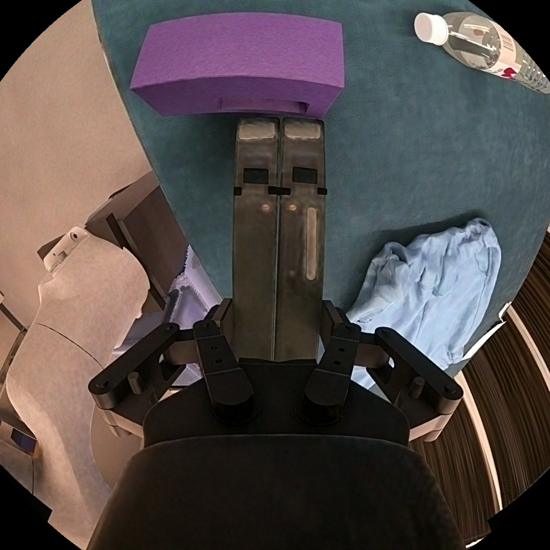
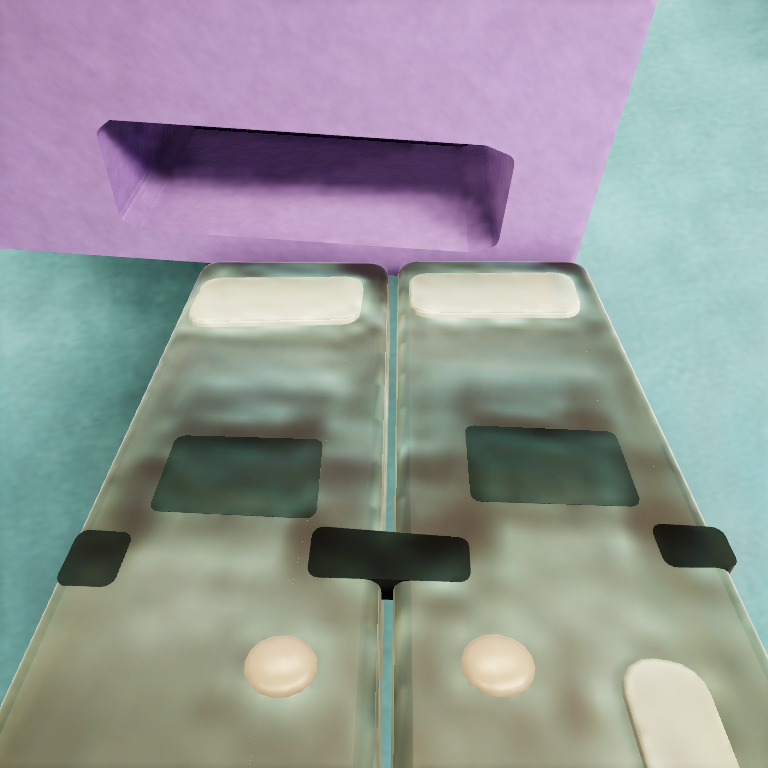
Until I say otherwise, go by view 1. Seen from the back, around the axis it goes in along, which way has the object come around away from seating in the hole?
Counterclockwise

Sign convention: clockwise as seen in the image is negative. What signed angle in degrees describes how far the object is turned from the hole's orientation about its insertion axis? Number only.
4

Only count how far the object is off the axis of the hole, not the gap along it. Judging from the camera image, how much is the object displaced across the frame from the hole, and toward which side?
13.5 mm toward the right

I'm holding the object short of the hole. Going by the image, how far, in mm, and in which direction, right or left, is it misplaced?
13.5 mm, right

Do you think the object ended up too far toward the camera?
No

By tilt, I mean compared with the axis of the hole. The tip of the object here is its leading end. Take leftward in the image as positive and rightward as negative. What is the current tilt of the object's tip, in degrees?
2°

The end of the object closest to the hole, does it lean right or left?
It leans left.

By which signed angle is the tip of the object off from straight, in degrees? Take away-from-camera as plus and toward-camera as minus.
+7°
